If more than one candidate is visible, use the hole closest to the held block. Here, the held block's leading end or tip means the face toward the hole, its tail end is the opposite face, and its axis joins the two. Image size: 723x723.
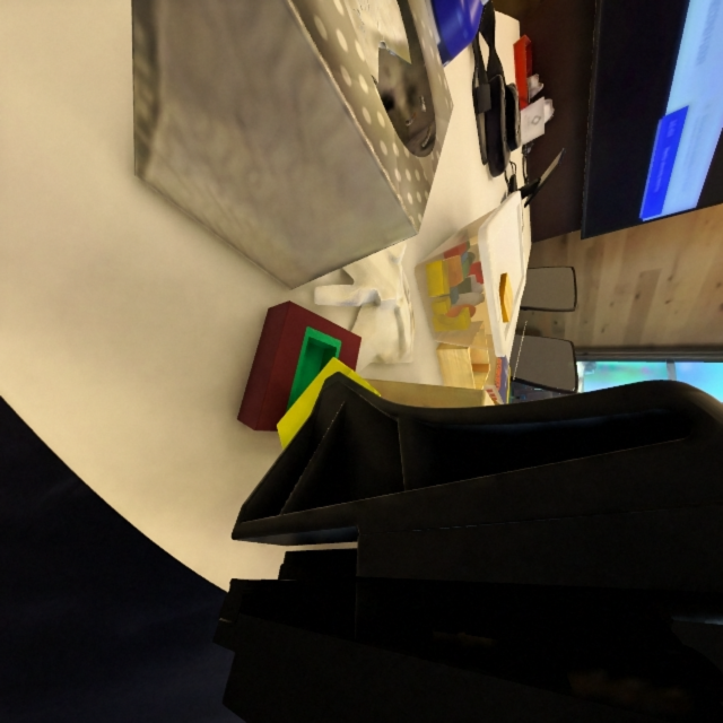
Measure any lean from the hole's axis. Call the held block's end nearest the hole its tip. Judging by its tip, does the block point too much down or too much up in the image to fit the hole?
up
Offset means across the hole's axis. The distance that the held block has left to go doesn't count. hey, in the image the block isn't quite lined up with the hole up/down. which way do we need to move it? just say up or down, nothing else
up
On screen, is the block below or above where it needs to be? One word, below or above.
below
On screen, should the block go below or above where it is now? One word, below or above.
above
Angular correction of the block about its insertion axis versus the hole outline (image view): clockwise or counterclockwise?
counterclockwise
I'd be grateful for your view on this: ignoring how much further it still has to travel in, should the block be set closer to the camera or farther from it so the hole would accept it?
farther
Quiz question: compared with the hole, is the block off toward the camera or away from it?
Toward it
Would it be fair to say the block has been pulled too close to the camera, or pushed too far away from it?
pulled
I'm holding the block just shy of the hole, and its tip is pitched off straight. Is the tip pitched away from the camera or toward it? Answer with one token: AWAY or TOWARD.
AWAY
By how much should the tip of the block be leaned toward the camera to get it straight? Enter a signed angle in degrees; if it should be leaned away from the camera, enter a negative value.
13°
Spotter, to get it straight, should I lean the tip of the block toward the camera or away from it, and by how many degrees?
Toward the camera, 13°
